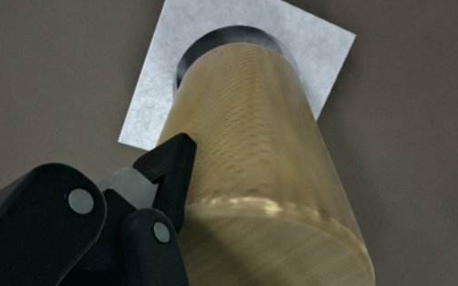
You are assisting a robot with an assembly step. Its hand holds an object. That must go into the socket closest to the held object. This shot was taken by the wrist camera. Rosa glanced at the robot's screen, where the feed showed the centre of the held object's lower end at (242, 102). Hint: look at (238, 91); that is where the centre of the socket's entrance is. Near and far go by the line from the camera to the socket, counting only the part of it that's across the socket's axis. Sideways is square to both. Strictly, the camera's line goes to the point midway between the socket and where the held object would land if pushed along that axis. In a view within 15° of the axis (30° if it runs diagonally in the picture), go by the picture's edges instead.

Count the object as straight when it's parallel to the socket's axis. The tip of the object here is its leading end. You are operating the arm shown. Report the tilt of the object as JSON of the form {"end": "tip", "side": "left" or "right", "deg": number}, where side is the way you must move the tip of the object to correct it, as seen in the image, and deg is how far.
{"end": "tip", "side": "left", "deg": 10.1}
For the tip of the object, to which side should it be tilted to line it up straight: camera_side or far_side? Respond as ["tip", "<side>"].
["tip", "far_side"]
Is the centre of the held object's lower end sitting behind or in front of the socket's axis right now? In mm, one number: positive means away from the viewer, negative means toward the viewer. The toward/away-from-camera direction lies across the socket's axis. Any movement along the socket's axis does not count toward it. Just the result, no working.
5
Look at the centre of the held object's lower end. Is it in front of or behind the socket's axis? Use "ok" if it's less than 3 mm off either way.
Behind
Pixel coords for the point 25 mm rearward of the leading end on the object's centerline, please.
(242, 122)
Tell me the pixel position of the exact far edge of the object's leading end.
(263, 149)
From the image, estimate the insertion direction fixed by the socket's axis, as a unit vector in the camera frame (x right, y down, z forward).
[-0.19, -0.29, 0.94]
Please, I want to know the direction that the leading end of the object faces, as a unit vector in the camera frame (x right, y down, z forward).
[-0.07, -0.47, 0.88]
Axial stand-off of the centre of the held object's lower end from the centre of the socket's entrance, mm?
Unclear at this size: about 0 to 21 mm. A closer look would help.
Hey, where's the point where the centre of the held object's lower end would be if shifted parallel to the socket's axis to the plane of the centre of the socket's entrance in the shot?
(240, 98)
